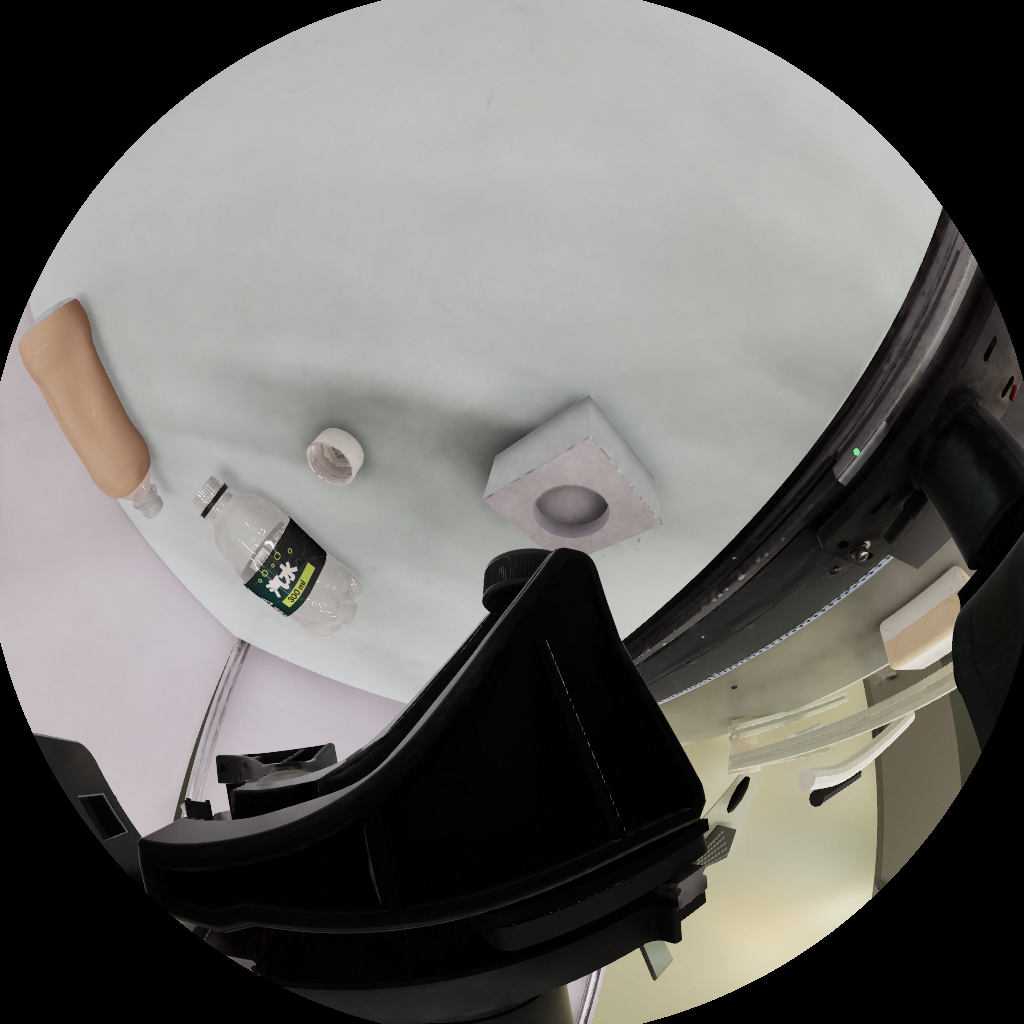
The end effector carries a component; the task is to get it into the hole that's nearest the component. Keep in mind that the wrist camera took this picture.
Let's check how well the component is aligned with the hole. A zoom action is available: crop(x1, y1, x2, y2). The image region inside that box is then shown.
crop(450, 370, 750, 670)
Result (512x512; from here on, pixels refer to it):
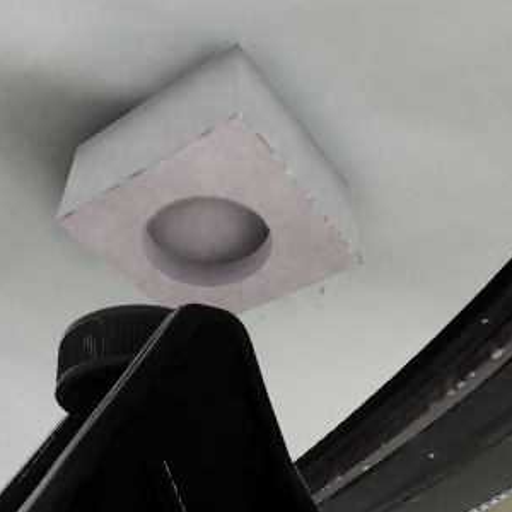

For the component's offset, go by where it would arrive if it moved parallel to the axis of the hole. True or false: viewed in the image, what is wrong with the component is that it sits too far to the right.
False

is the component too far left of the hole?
yes

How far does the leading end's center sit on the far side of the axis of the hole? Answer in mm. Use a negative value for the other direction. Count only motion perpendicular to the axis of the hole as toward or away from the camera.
-11.2

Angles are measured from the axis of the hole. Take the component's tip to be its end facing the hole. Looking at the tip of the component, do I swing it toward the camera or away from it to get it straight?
Away

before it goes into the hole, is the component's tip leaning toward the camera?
yes
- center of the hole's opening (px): [206, 244]
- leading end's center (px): [136, 339]
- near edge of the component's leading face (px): [137, 300]
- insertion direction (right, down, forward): [0.15, -0.73, 0.67]
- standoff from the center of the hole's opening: 37.4 mm
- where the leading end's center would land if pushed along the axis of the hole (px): [155, 206]
